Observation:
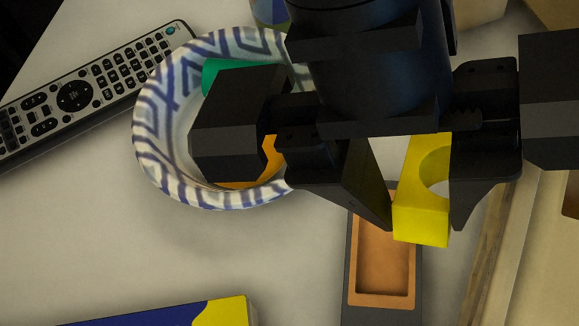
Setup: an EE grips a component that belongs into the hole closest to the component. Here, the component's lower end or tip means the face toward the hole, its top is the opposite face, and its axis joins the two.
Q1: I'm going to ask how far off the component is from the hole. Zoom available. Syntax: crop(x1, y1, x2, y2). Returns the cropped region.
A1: crop(300, 86, 540, 326)
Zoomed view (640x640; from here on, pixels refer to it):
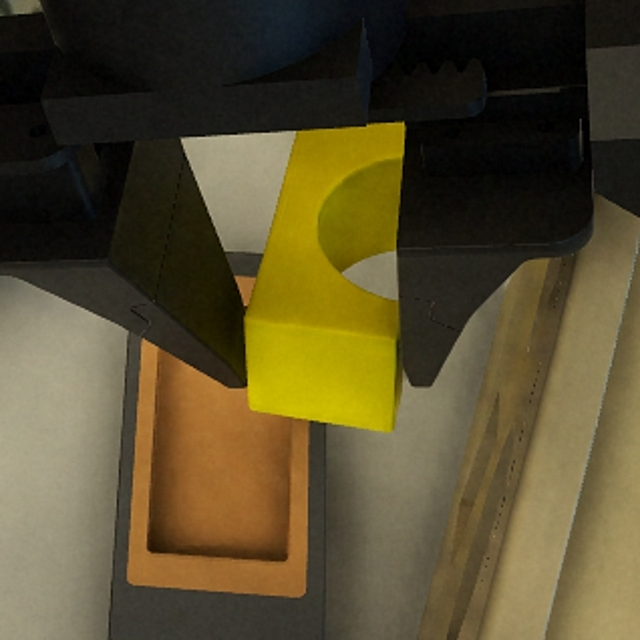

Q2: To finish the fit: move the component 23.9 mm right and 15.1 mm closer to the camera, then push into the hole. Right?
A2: Not yet. That move goes the wrong way. Tilt the component's top 7 degrees right and 16 degrees closer to the camera, pivoting on its lower end. Twist it 11 degrees counterclockwise, as seen from its top. Shift the component 23.9 mm left and 15.1 mm closer to the camera. Then push it straight in.

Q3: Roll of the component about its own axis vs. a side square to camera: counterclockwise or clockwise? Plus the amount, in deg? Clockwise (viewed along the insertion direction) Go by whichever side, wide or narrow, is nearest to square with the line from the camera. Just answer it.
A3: clockwise, 12 degrees

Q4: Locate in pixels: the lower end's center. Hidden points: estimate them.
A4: x=346, y=311

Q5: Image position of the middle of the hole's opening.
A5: x=222, y=426

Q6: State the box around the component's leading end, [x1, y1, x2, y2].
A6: [247, 203, 438, 435]

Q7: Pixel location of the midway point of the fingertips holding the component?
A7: x=323, y=373

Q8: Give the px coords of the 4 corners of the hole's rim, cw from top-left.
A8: x=160, y=301, x=293, y=308, x=289, y=562, x=146, y=552

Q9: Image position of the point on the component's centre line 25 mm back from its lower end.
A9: x=344, y=233

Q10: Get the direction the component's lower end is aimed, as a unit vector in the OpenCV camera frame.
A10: [0.18, 0.69, 0.70]

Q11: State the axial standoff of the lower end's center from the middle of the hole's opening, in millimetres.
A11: 44.4 mm

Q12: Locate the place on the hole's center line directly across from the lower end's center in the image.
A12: x=225, y=359

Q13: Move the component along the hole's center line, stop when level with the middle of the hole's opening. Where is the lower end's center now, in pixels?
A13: x=331, y=383
